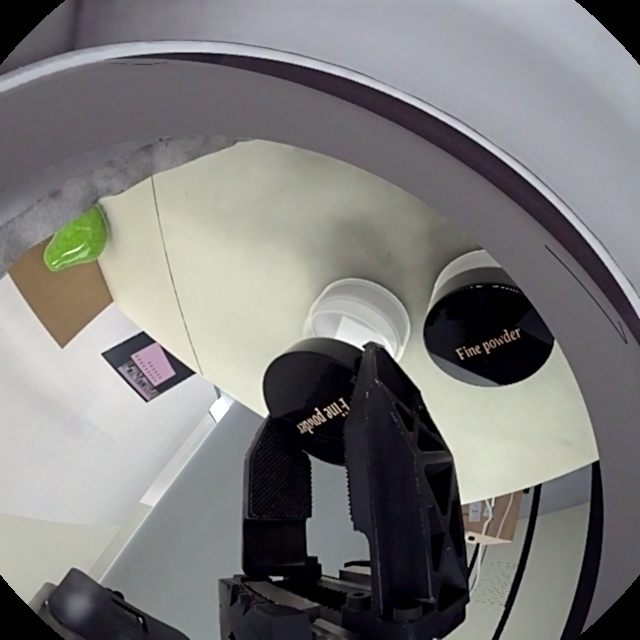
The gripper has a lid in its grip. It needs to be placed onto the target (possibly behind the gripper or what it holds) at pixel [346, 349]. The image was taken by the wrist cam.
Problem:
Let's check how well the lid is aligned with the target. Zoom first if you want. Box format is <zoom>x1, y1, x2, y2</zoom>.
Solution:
<zoom>230, 180, 560, 510</zoom>
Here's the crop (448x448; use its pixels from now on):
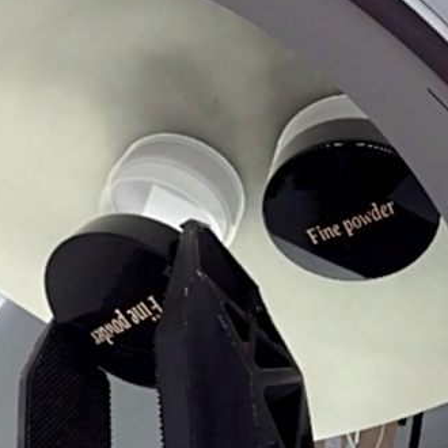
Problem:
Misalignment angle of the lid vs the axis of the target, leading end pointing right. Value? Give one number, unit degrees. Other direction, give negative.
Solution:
7
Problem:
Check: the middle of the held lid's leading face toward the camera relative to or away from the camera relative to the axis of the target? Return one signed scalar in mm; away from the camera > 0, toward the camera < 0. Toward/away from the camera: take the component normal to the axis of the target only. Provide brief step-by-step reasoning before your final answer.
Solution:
Leading end at (143, 297), target at (157, 229)
Gap along the axis ≈ 33.0 mm
Pushed straight on, it lands at (186, 217)
Its miss has a component of 24.8 px toward the camera
Scale that way ≈ 1.84 px/mm
Offset = 24.8 / 1.84 = 13.5 mm
Answer: -13.5
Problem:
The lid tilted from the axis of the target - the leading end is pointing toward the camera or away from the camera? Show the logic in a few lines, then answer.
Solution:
Leading end at (143, 297)
10 mm back along its center line: (126, 319)
If it were straight, that would be at (127, 326)
The difference has a component of 4.0 px toward the camera
At about 1.45 px/mm, that's 4.0 / 1.45 = 2.8 mm
Its tail end leans asin(2.8 / 10) = 16° that way, so its leading end points away from the camera
Answer: away
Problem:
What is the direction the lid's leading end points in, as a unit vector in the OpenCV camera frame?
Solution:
[0.48, -0.37, 0.79]
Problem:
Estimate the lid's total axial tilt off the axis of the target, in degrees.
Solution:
18°
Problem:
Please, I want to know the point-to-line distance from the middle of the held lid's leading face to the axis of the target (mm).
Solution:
15.0 mm
